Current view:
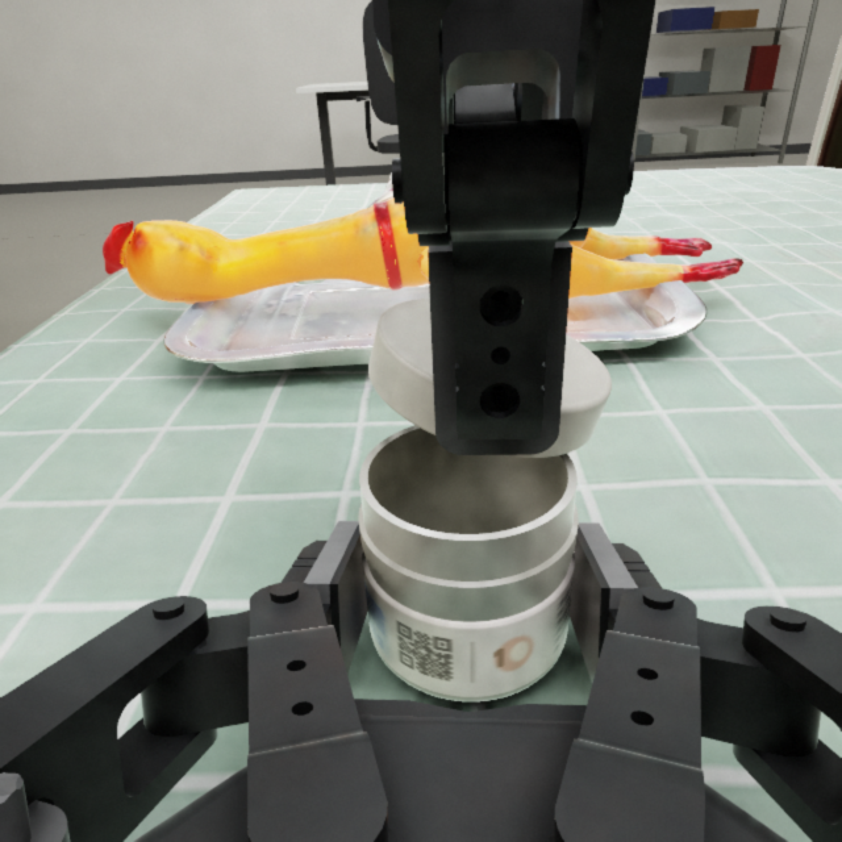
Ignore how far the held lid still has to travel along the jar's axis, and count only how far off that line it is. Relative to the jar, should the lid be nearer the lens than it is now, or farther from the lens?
Nearer
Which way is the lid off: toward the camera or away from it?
Away from the camera, 18 mm.
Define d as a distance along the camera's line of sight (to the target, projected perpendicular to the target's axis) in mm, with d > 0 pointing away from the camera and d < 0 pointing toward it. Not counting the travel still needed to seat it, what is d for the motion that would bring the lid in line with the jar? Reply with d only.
-18
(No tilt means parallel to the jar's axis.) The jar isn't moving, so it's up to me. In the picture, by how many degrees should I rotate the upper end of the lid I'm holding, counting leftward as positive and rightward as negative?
15.4°
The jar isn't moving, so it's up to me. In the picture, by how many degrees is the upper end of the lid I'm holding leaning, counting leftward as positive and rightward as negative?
-15.4°
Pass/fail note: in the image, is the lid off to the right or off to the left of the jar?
Off to the right
